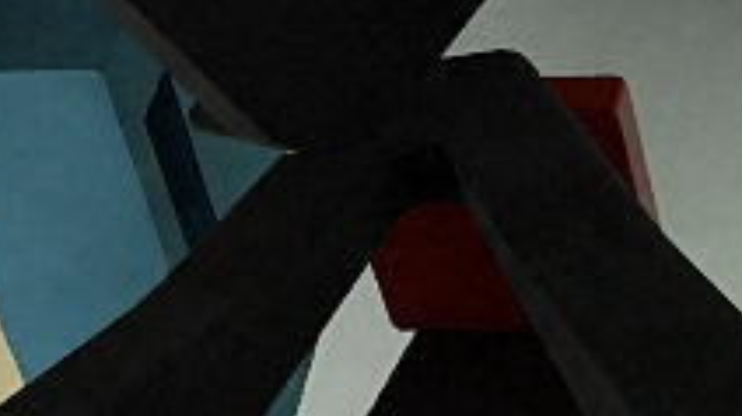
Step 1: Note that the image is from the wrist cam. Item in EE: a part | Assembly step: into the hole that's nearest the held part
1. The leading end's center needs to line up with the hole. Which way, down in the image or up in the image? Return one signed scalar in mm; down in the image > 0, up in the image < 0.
-0.2

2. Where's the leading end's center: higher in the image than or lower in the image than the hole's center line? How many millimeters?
0.2 mm lower

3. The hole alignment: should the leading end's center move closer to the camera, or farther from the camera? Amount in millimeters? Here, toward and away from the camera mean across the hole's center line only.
4.1 mm farther

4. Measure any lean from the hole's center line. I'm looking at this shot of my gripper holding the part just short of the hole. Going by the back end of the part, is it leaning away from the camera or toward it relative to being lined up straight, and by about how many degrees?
Toward the camera, 5.1°

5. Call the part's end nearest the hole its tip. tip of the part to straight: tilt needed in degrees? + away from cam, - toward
-5.1°

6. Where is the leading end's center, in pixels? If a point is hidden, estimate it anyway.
[363, 211]

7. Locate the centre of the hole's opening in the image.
[194, 209]

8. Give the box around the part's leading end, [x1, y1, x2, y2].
[318, 81, 404, 334]

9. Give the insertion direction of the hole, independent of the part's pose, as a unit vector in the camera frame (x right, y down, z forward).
[-0.96, 0.04, 0.29]

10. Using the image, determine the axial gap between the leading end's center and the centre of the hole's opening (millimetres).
17.2

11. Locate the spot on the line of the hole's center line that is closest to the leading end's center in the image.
[376, 208]

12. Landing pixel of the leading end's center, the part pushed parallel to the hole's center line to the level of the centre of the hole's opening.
[177, 212]
